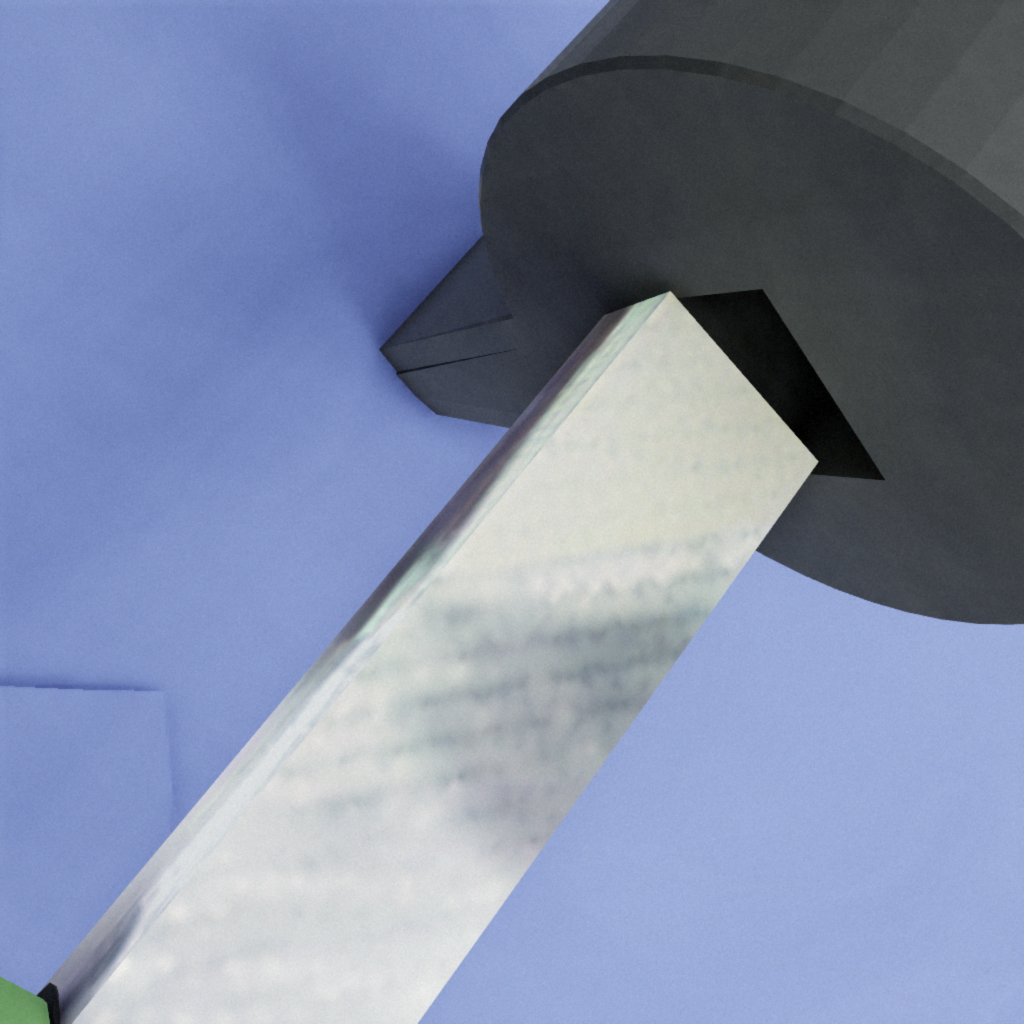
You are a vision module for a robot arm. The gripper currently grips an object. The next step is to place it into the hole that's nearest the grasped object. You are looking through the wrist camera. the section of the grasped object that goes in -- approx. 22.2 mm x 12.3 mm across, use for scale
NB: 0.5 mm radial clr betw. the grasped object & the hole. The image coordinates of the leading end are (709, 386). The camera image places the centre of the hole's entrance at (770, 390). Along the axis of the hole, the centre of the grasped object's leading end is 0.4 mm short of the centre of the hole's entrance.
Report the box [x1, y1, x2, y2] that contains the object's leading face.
[603, 291, 819, 467]

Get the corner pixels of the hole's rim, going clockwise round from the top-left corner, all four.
(655, 298), (762, 288), (886, 481), (777, 471)

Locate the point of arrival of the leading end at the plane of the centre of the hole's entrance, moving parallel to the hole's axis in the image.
(711, 383)

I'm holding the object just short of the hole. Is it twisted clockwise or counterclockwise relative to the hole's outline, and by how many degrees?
Counterclockwise, 10 degrees.

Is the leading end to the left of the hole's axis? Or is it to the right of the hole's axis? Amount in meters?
Left, 0.005 m

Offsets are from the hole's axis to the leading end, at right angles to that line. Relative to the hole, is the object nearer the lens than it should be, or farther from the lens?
Farther

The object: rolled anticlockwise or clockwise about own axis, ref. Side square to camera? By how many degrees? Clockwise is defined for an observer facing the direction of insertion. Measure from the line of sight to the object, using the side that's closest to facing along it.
Clockwise, 23°

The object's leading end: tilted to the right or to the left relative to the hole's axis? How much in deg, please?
0°

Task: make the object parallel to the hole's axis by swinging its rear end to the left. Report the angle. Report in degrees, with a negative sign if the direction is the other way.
0

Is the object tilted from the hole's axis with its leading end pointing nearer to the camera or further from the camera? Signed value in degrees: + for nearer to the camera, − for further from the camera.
1

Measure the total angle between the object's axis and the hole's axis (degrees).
1°
